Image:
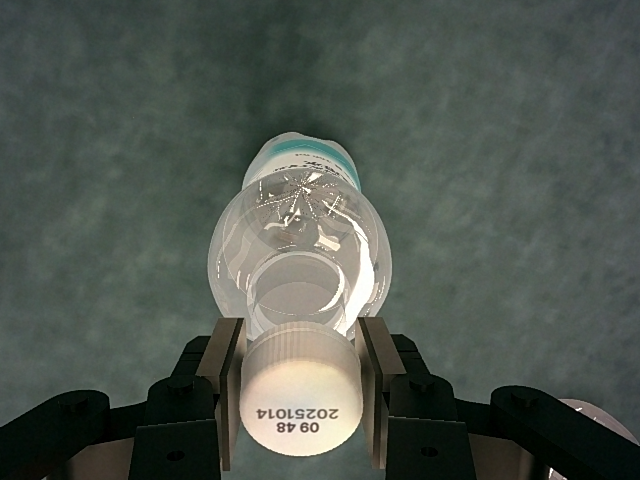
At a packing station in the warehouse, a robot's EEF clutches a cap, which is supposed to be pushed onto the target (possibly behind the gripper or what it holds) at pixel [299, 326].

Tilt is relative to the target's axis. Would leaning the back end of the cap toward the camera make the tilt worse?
No
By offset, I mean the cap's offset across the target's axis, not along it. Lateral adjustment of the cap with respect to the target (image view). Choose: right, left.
Left
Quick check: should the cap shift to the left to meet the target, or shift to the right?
It should shift to the left.
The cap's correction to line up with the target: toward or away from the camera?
Toward
